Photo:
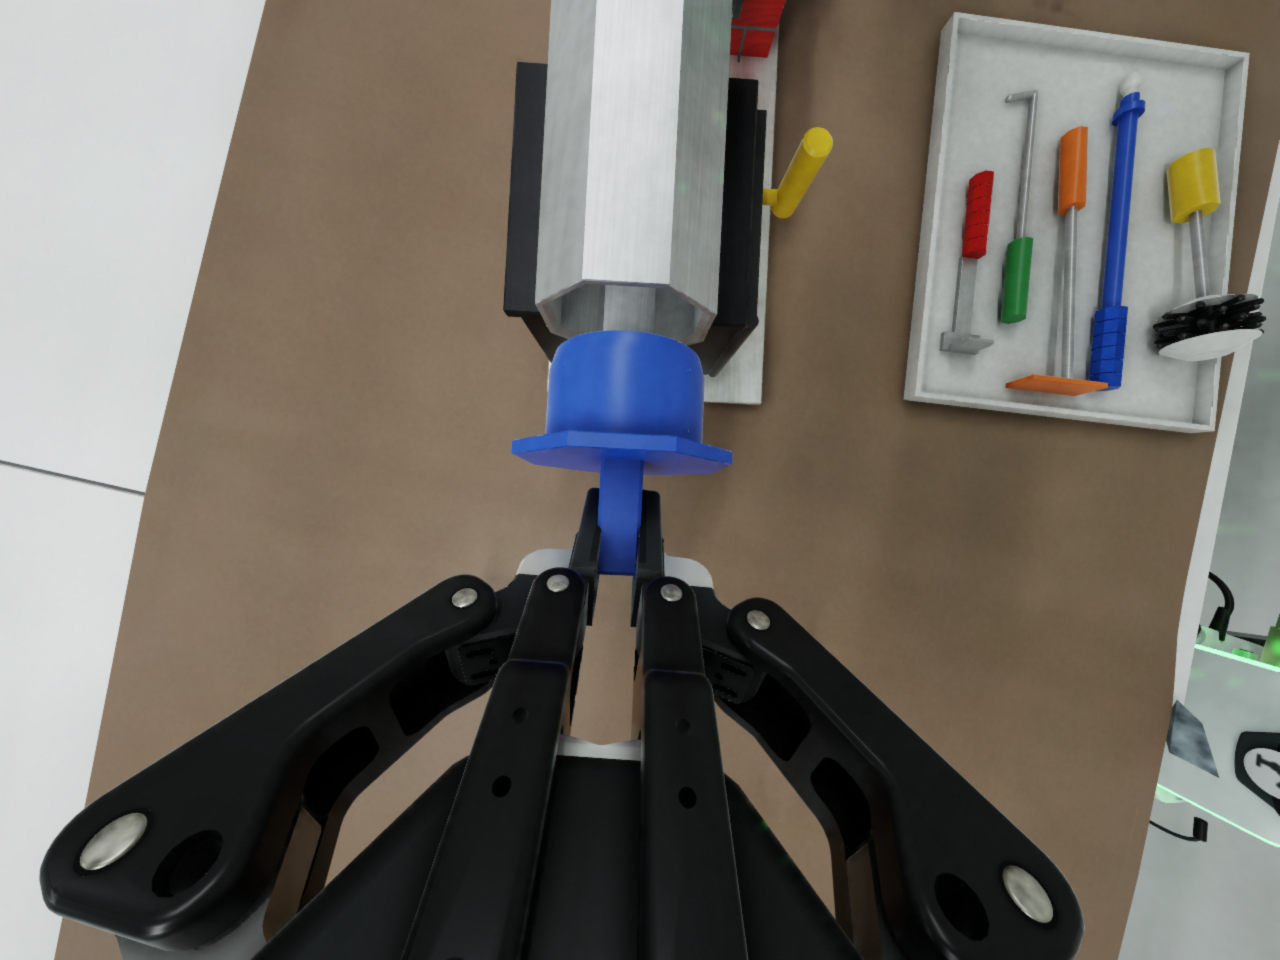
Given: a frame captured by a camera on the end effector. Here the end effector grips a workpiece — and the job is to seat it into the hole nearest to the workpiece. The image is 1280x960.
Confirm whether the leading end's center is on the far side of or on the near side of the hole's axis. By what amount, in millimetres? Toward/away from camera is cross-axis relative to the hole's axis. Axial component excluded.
near side, 11.2 mm
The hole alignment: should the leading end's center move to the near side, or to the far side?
far side
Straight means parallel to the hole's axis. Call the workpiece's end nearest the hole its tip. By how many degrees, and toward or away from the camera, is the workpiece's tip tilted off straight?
3.9 degrees, away from the camera.
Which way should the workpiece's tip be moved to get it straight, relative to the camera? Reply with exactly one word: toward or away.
toward
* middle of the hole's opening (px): [626, 324]
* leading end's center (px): [628, 362]
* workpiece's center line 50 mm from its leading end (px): [620, 519]
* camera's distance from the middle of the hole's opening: 14.8 cm
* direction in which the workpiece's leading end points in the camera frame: [0.05, -1.00, 0.08]
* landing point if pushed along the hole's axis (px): [630, 310]
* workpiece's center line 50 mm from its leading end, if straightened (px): [620, 518]
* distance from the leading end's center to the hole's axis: 11.3 mm
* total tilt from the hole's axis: 3.9°
